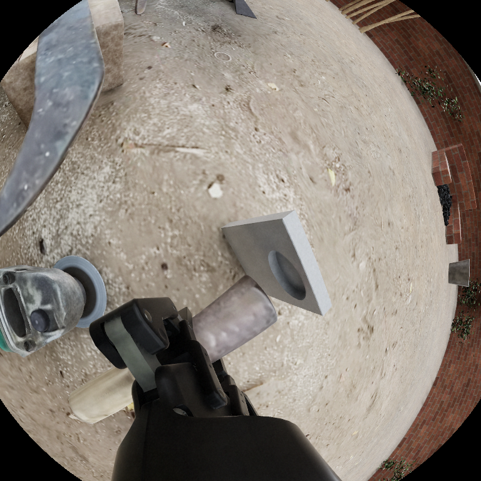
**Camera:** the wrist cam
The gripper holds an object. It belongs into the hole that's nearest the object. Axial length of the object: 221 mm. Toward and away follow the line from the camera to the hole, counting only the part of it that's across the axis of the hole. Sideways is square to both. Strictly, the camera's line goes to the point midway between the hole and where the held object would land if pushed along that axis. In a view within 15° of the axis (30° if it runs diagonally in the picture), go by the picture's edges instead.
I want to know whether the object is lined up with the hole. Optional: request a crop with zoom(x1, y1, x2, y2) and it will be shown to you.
zoom(140, 220, 390, 470)
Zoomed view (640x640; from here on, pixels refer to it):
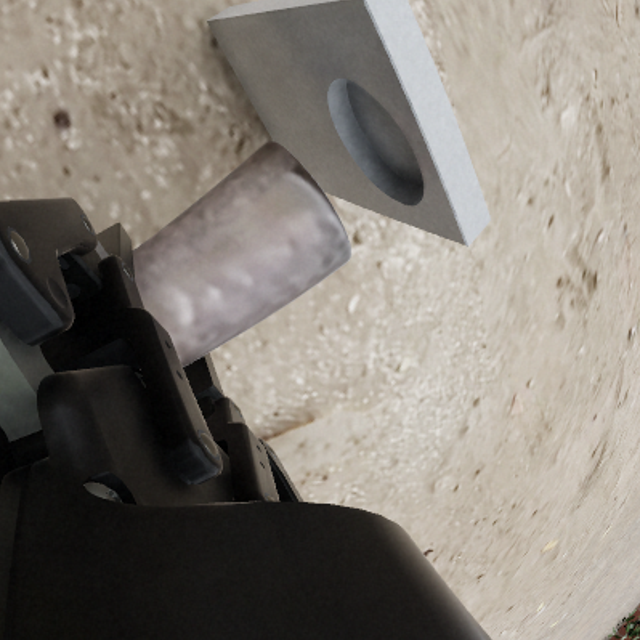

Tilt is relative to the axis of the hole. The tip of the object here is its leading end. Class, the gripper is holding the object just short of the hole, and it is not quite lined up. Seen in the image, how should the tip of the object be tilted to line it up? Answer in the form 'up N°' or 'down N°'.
up 2°

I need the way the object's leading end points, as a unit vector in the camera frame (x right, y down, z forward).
[0.78, -0.50, 0.38]

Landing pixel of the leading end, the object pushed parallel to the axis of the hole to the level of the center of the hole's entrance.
(361, 156)

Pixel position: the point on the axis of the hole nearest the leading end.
(318, 194)

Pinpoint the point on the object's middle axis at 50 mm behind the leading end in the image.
(198, 285)

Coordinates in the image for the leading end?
(308, 202)

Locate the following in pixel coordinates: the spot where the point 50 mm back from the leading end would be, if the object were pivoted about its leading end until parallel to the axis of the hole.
(200, 288)

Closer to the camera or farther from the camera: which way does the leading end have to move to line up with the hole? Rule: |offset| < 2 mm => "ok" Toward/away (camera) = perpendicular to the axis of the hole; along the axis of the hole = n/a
Closer

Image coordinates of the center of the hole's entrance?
(374, 145)

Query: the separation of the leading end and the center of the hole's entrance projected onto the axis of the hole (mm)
28.2 mm
